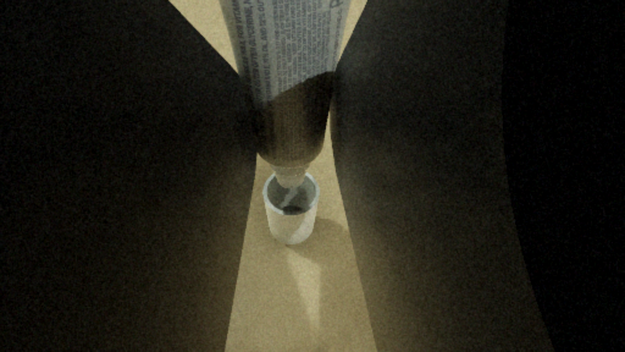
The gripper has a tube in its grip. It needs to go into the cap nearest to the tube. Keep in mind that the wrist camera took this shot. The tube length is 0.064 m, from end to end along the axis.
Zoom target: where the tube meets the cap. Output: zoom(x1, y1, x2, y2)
zoom(200, 60, 370, 230)
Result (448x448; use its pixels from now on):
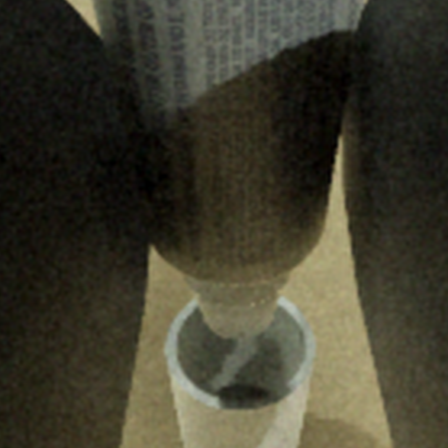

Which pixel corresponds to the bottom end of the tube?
(238, 314)

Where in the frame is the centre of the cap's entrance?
(240, 345)

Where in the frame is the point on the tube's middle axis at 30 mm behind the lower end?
(234, 88)

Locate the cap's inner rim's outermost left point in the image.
(176, 345)

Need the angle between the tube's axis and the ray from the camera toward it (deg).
34°

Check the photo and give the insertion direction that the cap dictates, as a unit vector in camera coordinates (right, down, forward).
[-0.05, 0.58, 0.81]

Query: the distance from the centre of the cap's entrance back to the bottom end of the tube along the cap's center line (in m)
0.0029 m

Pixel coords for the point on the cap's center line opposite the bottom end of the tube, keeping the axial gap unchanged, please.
(241, 329)

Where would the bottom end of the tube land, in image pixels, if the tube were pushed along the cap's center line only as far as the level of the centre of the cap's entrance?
(238, 330)

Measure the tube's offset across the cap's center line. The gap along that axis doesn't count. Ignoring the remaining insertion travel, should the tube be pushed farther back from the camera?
No.

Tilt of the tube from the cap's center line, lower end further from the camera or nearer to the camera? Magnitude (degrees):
further, 1°

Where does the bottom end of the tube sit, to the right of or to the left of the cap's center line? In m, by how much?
left, 0.0003 m

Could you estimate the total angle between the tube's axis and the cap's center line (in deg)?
2°
